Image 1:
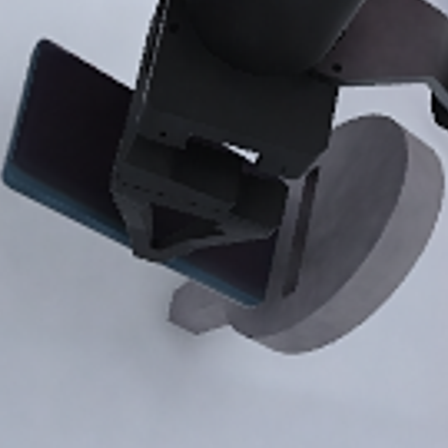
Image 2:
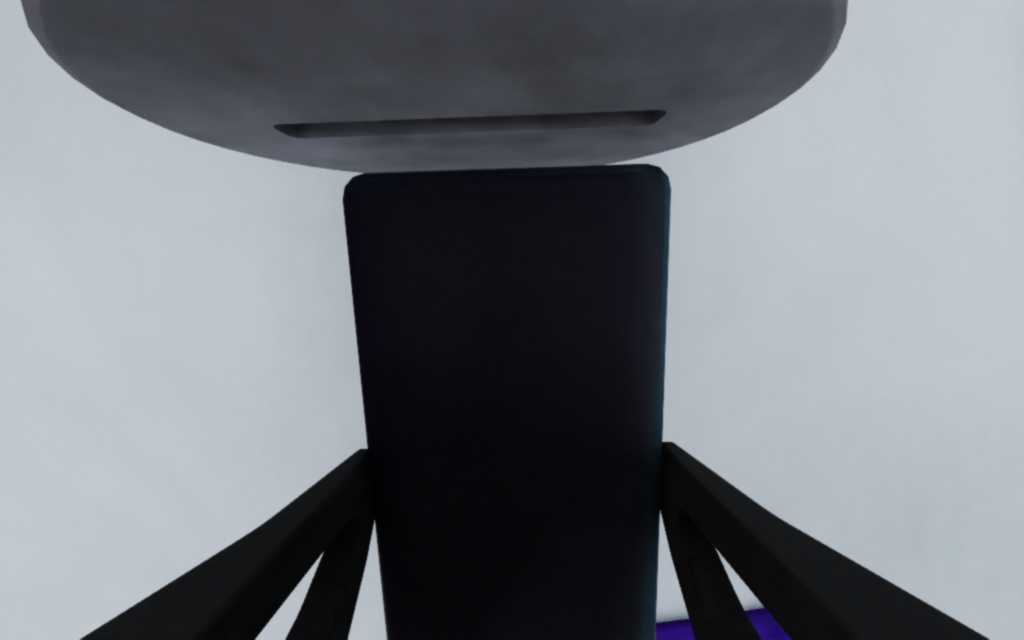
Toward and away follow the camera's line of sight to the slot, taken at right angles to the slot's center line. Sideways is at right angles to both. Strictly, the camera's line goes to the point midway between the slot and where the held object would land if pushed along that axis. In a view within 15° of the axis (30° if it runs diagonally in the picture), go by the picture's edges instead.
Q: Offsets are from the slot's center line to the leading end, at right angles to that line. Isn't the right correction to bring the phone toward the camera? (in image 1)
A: Yes

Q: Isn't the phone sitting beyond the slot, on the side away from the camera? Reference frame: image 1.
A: Yes

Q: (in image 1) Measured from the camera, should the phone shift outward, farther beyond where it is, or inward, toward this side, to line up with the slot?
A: Inward

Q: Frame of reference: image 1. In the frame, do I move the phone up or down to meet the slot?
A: up

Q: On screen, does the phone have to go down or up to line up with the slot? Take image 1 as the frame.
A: Up
